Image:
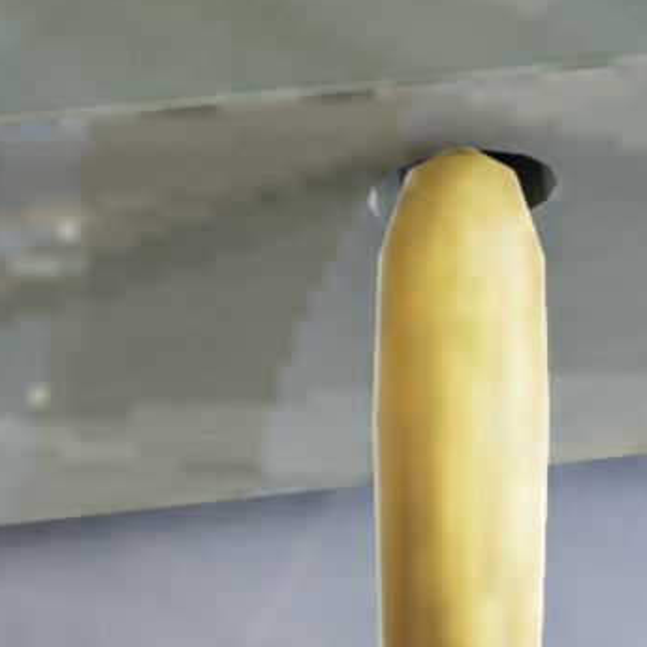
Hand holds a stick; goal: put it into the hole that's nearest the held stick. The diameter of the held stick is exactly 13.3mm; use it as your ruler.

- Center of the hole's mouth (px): [462, 192]
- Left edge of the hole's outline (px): [367, 203]
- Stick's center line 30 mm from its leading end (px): [460, 524]
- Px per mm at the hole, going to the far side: 4.6
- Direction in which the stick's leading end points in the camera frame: [-0.01, -0.86, 0.50]
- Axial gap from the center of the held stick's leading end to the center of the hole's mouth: 1.2 mm
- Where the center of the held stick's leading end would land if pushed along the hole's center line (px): [460, 142]
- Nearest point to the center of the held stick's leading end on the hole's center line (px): [463, 204]
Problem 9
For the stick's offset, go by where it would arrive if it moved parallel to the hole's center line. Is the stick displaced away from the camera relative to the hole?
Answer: No
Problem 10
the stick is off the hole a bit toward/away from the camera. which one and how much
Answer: toward, 10.2 mm
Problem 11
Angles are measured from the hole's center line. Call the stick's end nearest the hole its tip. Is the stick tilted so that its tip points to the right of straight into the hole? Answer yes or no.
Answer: yes
